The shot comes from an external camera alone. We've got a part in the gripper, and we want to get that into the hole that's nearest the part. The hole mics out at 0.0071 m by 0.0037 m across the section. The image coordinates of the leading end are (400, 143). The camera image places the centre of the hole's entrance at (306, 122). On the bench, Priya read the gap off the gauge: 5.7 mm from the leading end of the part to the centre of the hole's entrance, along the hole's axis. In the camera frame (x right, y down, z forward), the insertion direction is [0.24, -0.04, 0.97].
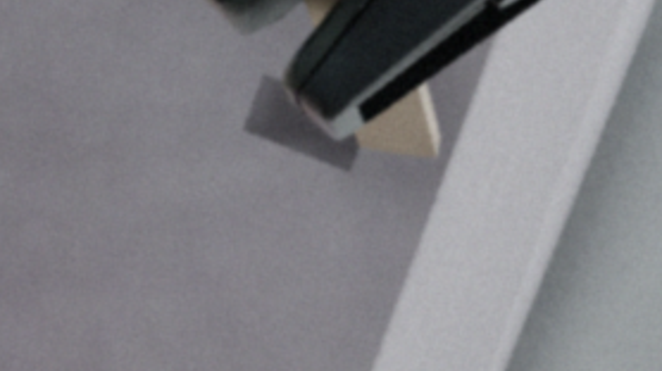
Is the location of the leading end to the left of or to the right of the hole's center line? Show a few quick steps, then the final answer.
Leading end at (400, 143), hole at (306, 122)
Gap along the axis ≈ 5.7 mm
Pushed straight in, it lands at (418, 136)
Its miss has a component of 111.5 px to the right
Scale that way ≈ 16.1 px/mm
Offset = 111.5 / 16.1 = 6.9 mm
Answer: right
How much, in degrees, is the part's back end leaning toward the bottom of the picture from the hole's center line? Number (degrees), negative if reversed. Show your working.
Leading end at (400, 143)
20 mm back along its center line: (391, 114)
If it were straight, that would be at (334, 167)
The difference has a component of 53.7 px toward the top of the picture
At about 17.22 px/mm, that's 53.7 / 17.22 = 3.1 mm
Its back end leans asin(3.1 / 20) = 9° that way, so its leading end points toward the bottom of the picture
Answer: -9
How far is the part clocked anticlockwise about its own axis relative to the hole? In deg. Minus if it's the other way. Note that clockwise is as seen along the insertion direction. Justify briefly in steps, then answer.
Across its leading end, its midline runs from (361, 137) to (439, 148)
Matched to the hole, that would run from (364, 128) to (436, 157)
So it's rolled about 13° anticlockwise
Answer: 13
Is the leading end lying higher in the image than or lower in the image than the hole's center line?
lower
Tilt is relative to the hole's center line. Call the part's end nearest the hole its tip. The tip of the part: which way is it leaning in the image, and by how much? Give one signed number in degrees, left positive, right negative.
9°
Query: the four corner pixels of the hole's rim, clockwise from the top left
(263, 73), (371, 115), (350, 172), (242, 130)
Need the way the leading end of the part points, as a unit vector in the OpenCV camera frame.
[0.08, 0.12, 0.99]
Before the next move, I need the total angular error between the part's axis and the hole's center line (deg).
13
